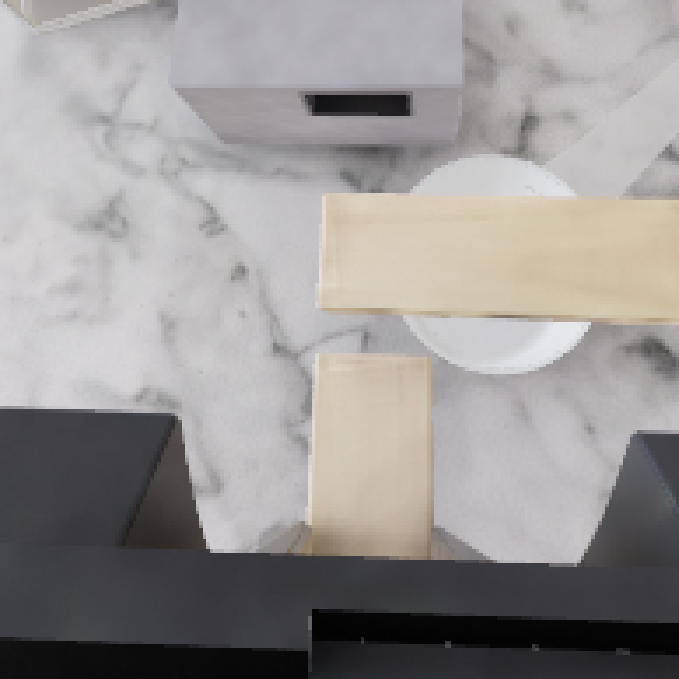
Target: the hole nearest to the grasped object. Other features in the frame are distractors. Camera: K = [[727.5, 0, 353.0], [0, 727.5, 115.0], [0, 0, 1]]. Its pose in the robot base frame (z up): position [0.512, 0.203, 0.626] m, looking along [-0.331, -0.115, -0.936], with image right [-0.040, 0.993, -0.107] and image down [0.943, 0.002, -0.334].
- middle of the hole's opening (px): (357, 104)
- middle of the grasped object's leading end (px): (373, 355)
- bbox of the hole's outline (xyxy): [302, 93, 409, 115]
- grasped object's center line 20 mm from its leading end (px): (370, 457)
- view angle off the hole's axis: 69.8°
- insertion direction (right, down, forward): [0.04, -0.94, 0.33]
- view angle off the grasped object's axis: 87.4°
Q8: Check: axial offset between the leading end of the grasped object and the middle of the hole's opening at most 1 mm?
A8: no
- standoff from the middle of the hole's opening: 63.2 mm
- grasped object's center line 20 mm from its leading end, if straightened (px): (370, 456)
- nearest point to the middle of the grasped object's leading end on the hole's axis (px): (347, 356)
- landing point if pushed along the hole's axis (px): (380, 86)
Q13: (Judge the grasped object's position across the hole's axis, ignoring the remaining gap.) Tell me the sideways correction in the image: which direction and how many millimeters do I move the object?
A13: Left, 5.7 mm
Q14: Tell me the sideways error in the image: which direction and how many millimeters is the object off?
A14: Right, 5.7 mm
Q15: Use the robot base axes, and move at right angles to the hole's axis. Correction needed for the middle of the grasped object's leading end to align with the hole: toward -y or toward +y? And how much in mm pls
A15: 7.1 mm -y
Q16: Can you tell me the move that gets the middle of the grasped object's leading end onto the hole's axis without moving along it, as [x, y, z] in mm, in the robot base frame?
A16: [0.0, -7.1, -13.1]
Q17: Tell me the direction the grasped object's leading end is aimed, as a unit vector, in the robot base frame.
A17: [-1.00, -0.01, -0.02]
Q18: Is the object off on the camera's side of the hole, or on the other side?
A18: the camera's side
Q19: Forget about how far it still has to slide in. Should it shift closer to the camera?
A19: No
